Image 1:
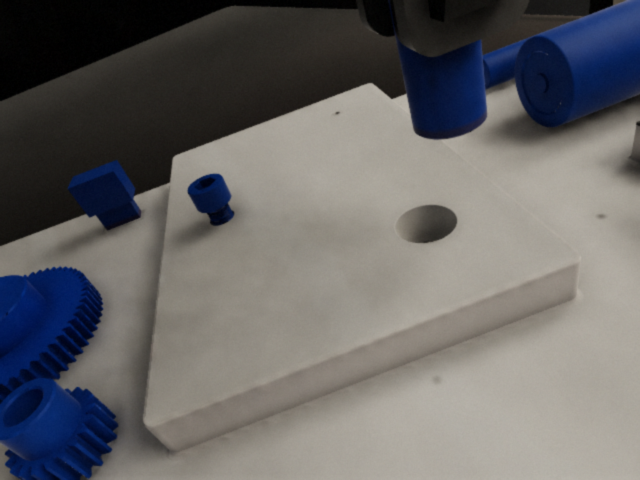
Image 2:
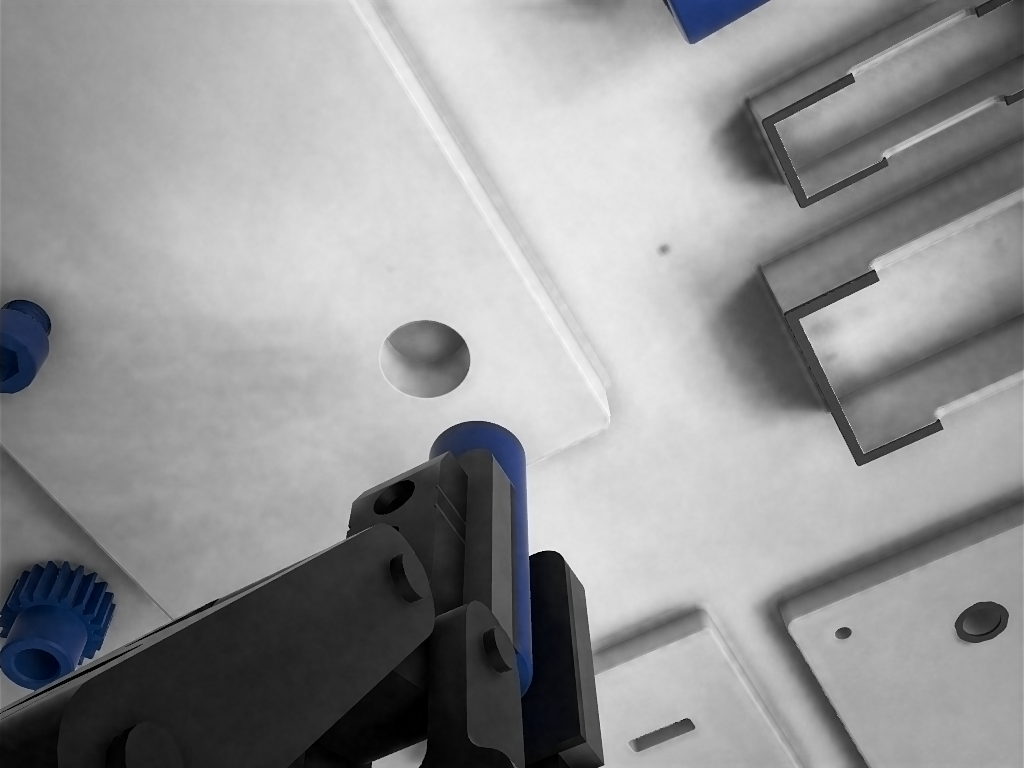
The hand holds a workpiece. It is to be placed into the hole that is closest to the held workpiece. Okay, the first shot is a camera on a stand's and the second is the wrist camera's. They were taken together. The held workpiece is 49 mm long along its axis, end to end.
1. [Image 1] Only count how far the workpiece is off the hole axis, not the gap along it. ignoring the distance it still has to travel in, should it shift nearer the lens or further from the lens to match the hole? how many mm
further from the lens, 3.1 mm
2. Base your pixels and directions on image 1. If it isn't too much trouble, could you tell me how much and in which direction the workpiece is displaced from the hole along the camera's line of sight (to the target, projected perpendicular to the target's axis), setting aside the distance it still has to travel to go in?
3.1 mm toward the camera
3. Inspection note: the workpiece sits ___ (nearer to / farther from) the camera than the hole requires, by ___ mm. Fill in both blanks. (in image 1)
Nearer to, 3.1 mm
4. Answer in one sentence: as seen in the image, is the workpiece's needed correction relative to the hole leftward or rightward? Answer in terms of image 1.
Its needed correction is leftward.
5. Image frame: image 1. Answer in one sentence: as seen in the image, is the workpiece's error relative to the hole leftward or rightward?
Its error is rightward.
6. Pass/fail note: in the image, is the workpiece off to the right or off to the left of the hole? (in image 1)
Off to the right
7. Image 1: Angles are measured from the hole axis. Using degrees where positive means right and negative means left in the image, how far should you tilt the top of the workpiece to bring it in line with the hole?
2°
